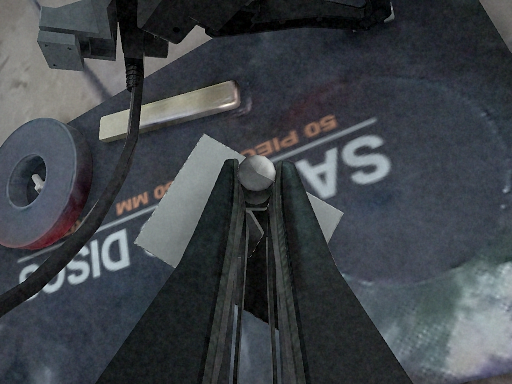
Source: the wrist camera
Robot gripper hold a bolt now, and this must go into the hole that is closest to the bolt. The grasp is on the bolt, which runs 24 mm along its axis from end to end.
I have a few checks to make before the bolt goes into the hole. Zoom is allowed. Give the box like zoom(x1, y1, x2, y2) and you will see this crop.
zoom(140, 80, 370, 310)
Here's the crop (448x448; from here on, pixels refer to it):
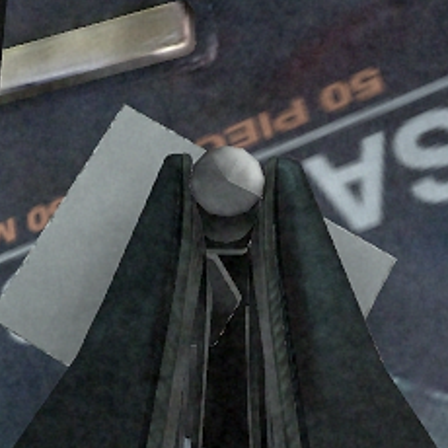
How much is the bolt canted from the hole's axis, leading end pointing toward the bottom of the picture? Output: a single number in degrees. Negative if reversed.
2
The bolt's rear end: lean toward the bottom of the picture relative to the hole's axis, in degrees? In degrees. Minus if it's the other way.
-2
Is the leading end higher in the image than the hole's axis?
yes
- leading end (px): (224,221)
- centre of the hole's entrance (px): (183,295)
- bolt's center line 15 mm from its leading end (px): (226,198)
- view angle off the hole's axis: 4°
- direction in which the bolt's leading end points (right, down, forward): [-0.02, 0.20, 0.98]
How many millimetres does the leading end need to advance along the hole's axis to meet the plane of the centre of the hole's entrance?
Hard to tell when looking along the axis: probably 1 to 12 mm. A look from the side would settle it.
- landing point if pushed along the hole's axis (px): (224,223)
